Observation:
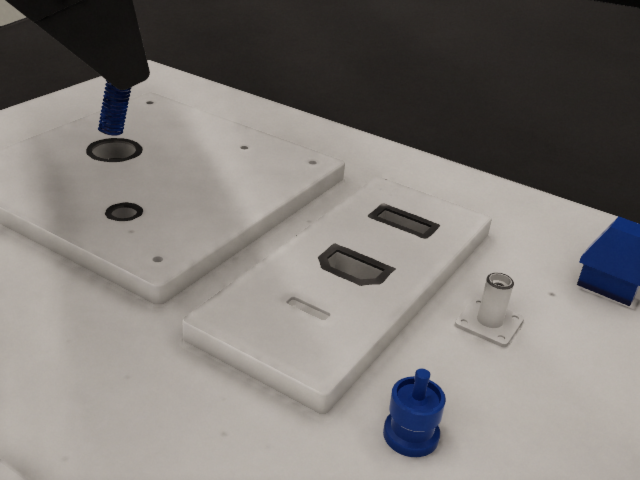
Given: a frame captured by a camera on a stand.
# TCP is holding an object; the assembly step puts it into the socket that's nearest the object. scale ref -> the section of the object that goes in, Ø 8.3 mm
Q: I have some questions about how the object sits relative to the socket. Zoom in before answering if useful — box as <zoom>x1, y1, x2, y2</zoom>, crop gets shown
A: <zoom>30, 40, 220, 230</zoom>
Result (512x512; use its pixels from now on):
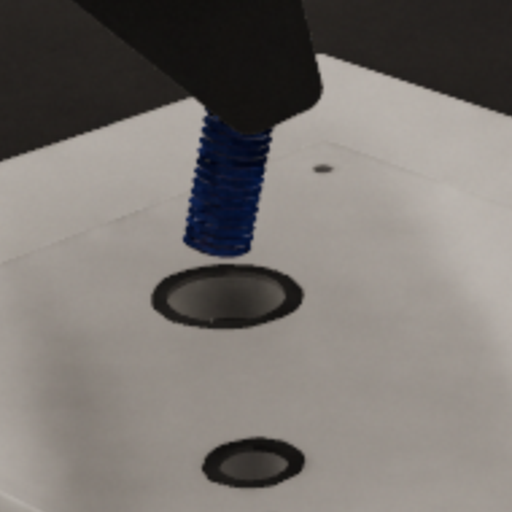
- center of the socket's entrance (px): [253, 462]
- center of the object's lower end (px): [216, 245]
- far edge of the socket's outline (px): [252, 445]
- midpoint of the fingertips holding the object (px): [262, 94]
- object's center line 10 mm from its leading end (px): [231, 170]
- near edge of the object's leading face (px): [217, 258]
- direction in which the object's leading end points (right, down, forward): [-0.30, 0.85, 0.42]
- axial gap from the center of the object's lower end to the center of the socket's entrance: 28 mm
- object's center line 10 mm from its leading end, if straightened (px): [210, 170]
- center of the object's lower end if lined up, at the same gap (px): [238, 264]
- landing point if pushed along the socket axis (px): [232, 442]
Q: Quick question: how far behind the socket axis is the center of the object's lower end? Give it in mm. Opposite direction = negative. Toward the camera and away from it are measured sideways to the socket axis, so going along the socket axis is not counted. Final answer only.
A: 6
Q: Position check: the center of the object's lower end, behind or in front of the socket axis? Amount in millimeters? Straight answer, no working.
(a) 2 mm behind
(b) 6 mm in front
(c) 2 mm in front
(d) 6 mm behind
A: d
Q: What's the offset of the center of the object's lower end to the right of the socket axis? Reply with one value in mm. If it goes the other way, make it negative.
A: -2
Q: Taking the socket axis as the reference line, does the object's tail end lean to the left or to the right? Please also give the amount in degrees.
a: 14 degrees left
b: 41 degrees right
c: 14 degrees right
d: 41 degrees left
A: c
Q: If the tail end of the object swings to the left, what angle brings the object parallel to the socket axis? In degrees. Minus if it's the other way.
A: 14
